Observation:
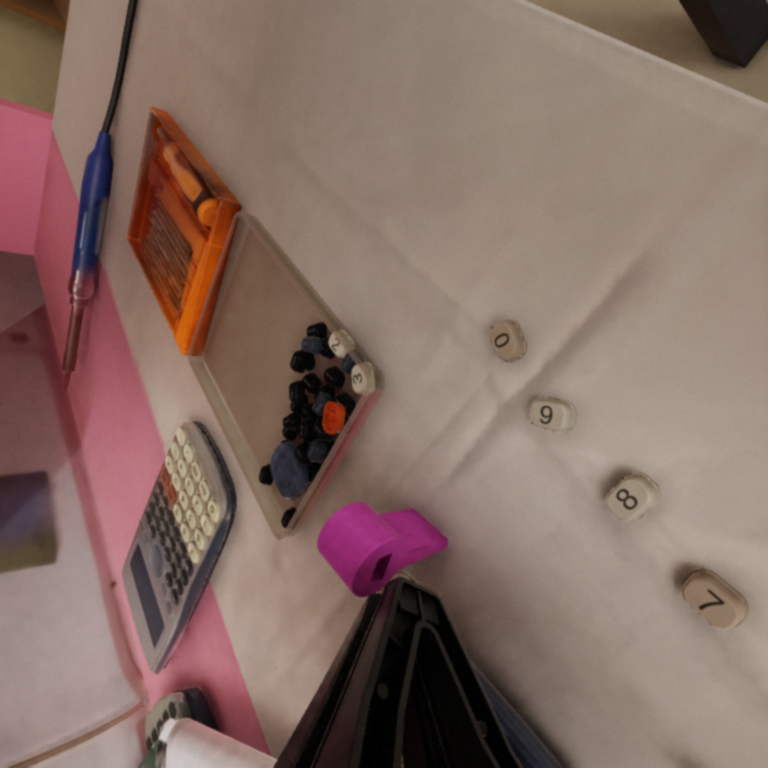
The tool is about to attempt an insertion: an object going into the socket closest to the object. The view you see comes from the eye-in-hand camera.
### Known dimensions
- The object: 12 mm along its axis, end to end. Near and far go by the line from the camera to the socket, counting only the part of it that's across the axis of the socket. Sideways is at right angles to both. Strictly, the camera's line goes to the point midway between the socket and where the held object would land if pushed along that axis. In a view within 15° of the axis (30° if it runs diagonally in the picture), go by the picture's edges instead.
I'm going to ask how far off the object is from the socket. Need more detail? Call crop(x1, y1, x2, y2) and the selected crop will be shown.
crop(340, 520, 440, 620)
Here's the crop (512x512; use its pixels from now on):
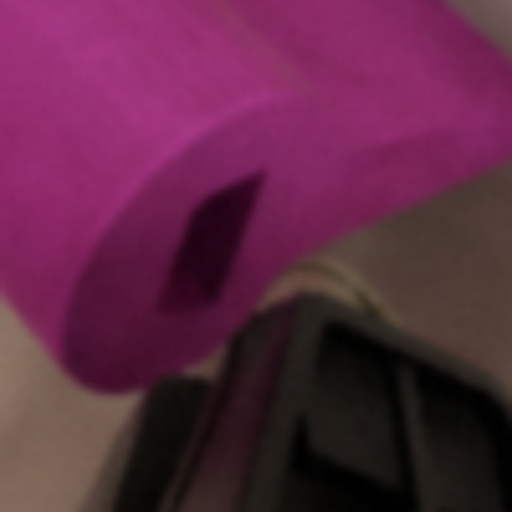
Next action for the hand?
Tilt the object's rear end 21° closer to the camera, pivoting on its leading end. Shift the object 2.0 mm farther from the camera. Then slide it straight in.
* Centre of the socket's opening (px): [208, 248]
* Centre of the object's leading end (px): [255, 295]
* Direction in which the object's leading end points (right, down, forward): [-0.68, -0.64, 0.36]
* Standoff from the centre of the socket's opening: 4.8 mm
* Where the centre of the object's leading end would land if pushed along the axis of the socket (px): [198, 232]
